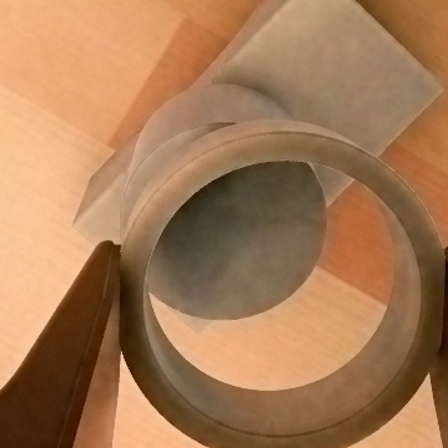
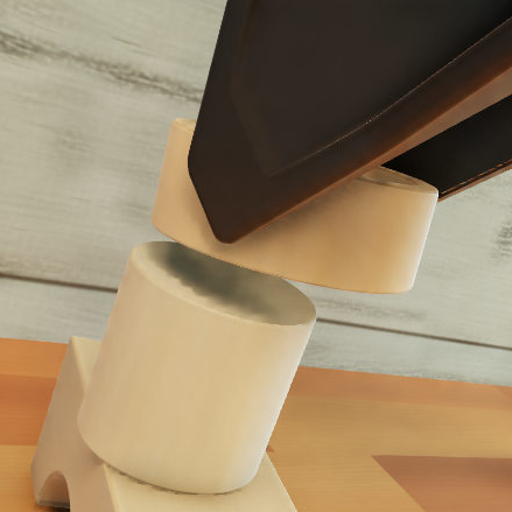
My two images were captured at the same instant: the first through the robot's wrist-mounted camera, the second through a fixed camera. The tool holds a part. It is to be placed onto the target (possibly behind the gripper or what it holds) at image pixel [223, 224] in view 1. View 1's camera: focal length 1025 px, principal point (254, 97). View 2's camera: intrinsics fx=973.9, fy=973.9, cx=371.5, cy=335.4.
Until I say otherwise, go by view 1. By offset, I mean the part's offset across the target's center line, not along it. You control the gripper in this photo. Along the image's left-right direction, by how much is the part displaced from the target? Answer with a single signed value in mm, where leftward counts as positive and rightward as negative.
-6 mm

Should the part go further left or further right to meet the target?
left

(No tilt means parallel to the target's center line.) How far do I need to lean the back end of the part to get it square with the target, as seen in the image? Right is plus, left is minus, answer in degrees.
-3°

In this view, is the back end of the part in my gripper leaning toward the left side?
No

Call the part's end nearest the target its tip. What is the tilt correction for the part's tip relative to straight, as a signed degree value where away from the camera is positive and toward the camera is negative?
-7°

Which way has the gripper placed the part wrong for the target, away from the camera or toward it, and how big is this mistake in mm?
Away from the camera, 5 mm.
